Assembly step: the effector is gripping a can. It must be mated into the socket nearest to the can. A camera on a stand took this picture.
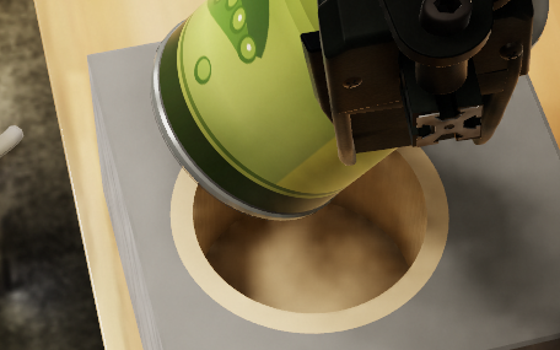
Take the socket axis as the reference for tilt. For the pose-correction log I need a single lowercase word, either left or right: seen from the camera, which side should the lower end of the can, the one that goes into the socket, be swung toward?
right
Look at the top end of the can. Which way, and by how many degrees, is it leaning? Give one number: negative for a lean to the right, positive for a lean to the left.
-33°
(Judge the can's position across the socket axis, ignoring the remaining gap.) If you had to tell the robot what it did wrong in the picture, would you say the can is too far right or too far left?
I'd say it's too far left.
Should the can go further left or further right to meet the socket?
right
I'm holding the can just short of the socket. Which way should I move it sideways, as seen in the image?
Right.
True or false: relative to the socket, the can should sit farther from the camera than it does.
False
